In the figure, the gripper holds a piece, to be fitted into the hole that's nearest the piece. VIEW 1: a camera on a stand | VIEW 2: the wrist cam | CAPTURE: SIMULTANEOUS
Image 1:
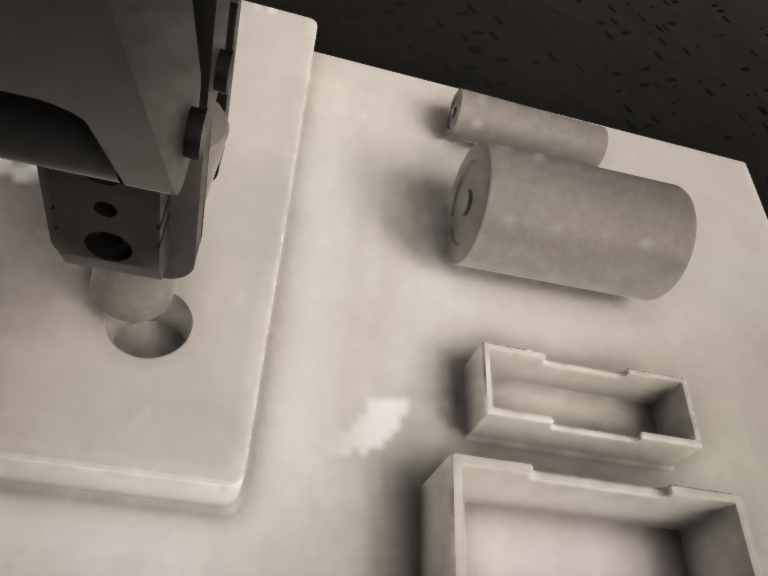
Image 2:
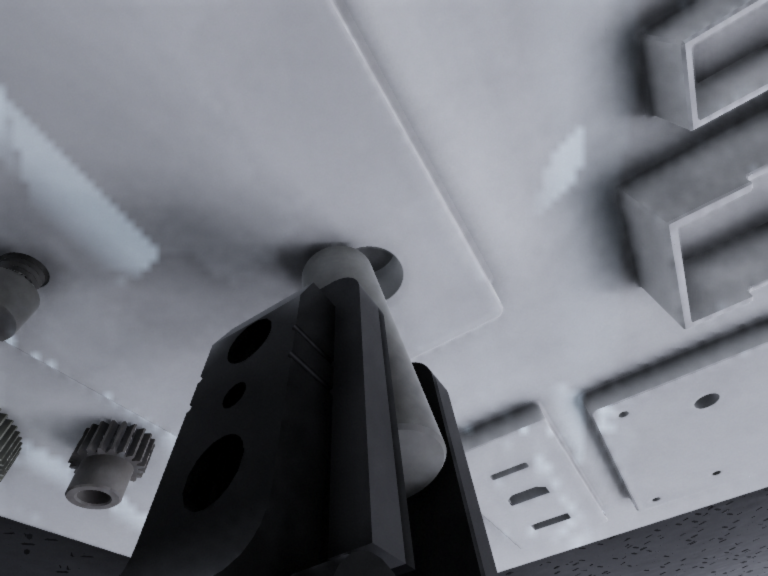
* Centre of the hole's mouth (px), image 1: (149, 321)
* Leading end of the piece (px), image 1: (132, 289)
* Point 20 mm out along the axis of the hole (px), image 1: (149, 263)
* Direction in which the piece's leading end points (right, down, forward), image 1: [-0.41, 0.54, 0.74]
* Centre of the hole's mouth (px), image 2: (367, 277)
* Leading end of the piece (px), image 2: (337, 276)
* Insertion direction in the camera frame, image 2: [-0.10, -0.60, 0.79]
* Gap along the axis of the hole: 2.1 mm
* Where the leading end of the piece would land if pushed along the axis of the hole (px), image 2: (337, 271)
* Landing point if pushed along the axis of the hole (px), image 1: (132, 295)
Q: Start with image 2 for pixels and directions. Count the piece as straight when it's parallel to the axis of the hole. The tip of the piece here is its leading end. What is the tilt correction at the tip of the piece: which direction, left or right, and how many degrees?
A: Right, 7°
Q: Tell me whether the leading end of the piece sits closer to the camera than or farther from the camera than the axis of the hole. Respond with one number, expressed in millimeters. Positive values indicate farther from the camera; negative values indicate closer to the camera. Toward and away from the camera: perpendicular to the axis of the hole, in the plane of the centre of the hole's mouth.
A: -2.3
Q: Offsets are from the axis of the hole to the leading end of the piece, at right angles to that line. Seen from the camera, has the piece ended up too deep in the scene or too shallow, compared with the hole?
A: Too shallow
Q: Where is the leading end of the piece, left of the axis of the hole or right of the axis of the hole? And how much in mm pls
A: Left, 6.8 mm
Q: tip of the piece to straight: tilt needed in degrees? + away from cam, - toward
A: -5°
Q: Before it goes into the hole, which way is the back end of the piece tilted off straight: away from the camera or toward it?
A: The back end is tilted 5° toward the camera.
